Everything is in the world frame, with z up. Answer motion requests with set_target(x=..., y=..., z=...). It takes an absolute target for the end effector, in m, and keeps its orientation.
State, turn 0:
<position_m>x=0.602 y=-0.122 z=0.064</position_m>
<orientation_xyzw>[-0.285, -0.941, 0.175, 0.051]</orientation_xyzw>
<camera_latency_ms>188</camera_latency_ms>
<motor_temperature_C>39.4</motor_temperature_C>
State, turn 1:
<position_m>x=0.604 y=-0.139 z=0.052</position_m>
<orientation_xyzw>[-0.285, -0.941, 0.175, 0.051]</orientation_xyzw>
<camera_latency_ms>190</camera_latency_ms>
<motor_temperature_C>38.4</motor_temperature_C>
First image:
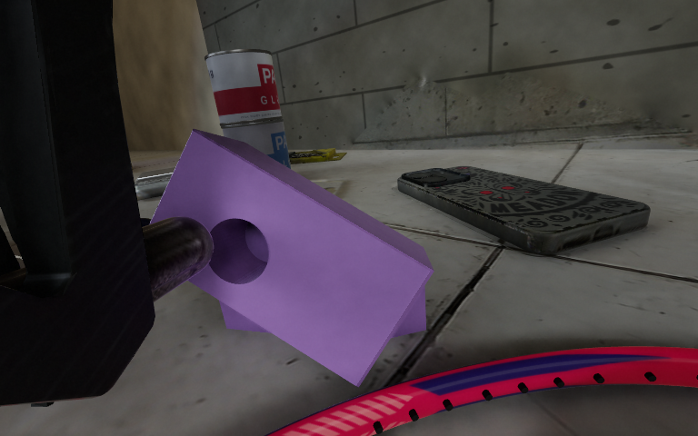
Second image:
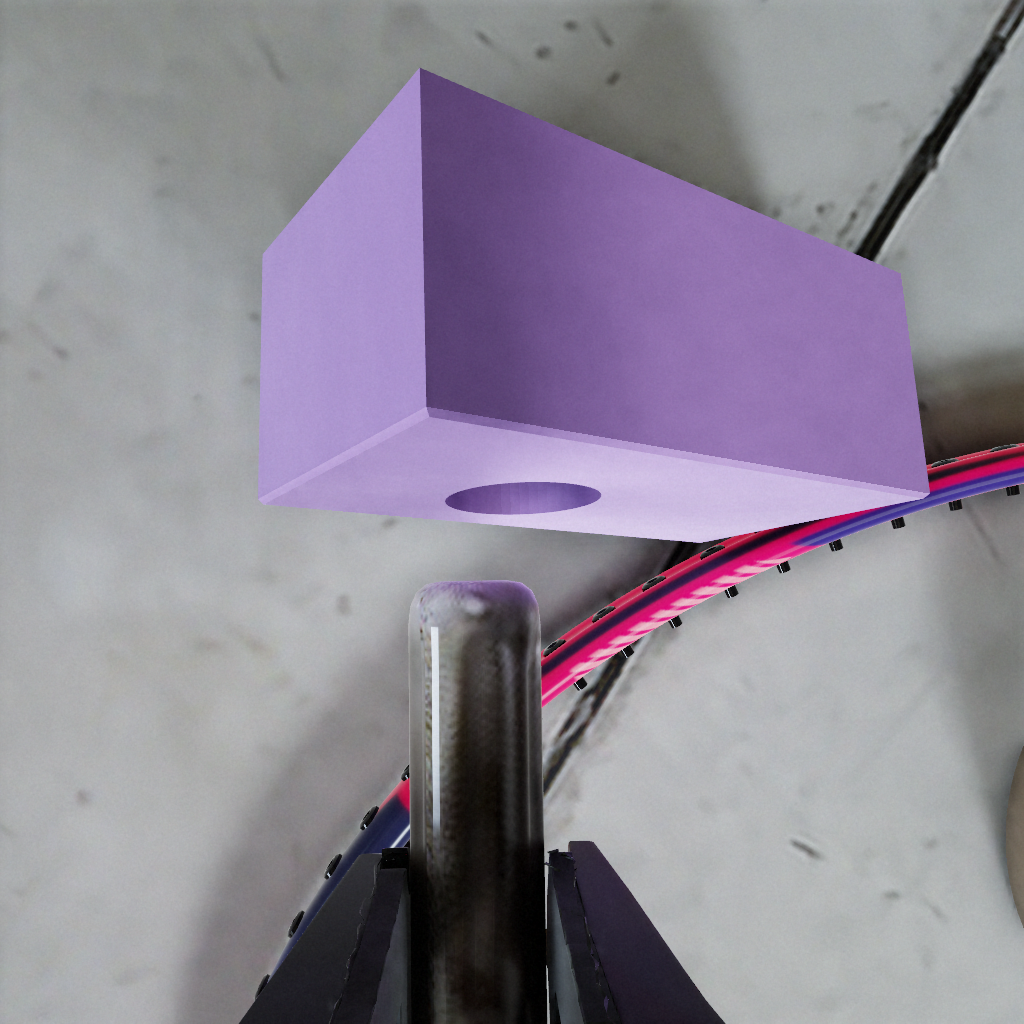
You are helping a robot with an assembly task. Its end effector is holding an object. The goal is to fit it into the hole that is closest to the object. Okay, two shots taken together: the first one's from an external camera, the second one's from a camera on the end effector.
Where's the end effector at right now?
x=0.604 y=-0.139 z=0.052
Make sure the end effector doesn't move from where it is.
set_target(x=0.604, y=-0.139, z=0.052)
